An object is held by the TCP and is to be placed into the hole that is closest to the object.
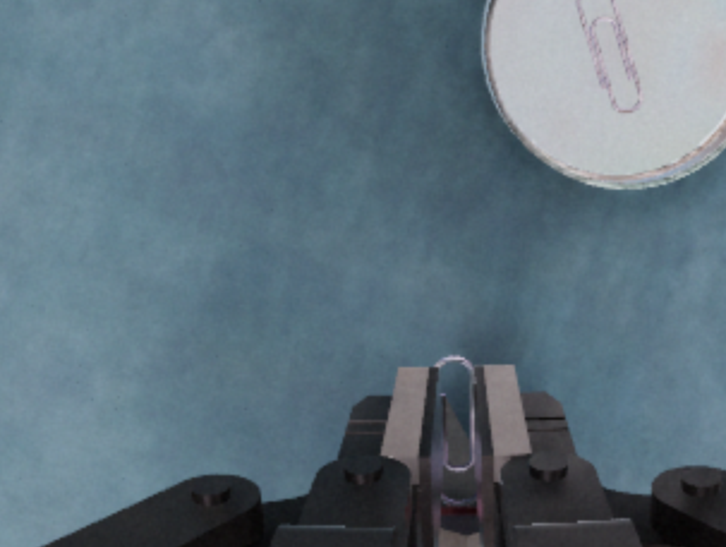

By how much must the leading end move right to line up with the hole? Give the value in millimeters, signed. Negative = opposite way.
0.6

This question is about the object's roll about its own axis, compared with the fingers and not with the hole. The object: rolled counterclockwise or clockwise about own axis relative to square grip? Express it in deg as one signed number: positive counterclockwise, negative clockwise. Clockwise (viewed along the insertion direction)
3

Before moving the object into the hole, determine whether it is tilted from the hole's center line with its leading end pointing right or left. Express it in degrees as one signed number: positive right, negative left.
4

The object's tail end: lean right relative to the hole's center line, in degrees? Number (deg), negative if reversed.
-4

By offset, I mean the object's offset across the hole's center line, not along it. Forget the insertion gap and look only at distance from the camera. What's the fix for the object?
Move it toward the camera.
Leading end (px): (460,506)
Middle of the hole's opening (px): (463,510)
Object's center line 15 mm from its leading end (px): (457,430)
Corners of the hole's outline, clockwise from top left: (435,507), (490,507), (492,514), (436,514)
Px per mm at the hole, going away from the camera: 2.8
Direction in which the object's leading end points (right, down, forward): [0.02, 0.98, 0.20]

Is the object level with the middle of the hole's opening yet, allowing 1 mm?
Yes
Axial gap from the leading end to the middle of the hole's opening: 0.1 mm
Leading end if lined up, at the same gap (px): (463,510)
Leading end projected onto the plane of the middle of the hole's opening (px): (460,506)
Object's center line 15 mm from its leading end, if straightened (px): (464,430)
